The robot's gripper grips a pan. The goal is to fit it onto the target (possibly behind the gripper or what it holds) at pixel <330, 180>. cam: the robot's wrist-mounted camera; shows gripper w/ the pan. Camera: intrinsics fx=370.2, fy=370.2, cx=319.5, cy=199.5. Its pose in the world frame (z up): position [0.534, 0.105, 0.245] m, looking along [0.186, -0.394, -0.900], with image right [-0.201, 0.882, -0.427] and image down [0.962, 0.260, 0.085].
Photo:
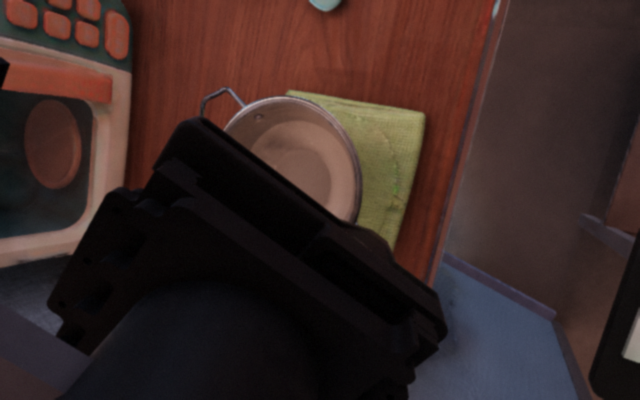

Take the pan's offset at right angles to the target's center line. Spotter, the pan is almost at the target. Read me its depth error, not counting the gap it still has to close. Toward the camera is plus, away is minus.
-7 mm
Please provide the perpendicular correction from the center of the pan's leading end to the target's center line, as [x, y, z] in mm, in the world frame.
[-1.8, 6.5, 0.0]
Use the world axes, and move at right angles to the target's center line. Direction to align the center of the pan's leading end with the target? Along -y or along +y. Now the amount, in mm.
+y, 7 mm
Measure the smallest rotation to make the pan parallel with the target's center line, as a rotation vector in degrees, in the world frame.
[1, 0, 0]
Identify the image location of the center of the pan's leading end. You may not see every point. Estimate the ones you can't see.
(302, 182)
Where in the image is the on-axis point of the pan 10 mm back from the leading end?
(294, 183)
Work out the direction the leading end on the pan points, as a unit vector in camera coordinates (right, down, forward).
[0.42, -0.09, 0.90]
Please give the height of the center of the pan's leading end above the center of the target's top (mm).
30 mm
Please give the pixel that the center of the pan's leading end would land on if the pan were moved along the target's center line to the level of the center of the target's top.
(322, 180)
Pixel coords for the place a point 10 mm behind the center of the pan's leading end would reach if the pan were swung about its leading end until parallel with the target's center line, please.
(294, 183)
